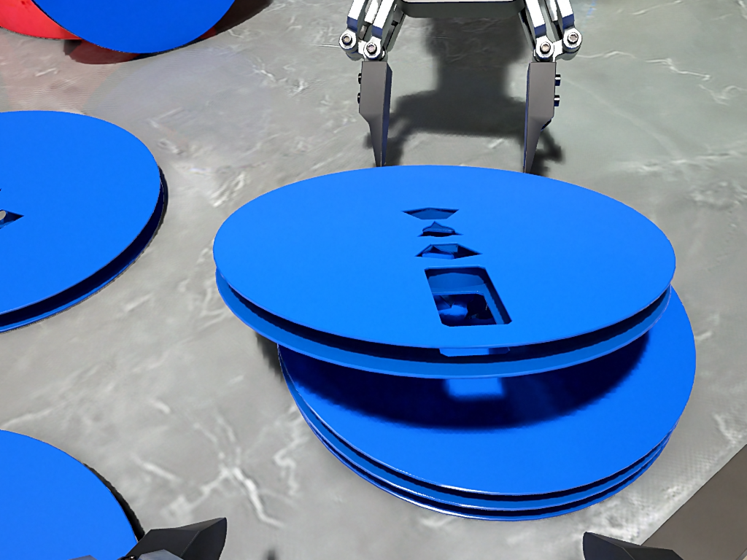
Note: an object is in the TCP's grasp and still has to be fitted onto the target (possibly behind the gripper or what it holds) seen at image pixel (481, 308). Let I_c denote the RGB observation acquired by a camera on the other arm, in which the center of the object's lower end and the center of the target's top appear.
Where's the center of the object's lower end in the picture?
(437, 257)
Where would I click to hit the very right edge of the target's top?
(695, 339)
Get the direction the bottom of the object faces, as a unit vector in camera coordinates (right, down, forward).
[0.01, 0.90, 0.44]
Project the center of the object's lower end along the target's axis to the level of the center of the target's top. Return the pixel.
(432, 304)
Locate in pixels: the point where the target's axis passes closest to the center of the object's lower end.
(490, 260)
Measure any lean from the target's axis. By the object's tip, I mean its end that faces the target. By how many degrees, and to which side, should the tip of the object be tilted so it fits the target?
5° to the left
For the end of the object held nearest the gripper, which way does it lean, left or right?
left
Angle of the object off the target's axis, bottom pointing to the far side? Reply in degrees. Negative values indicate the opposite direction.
-17
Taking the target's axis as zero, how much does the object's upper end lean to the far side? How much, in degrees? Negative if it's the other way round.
17
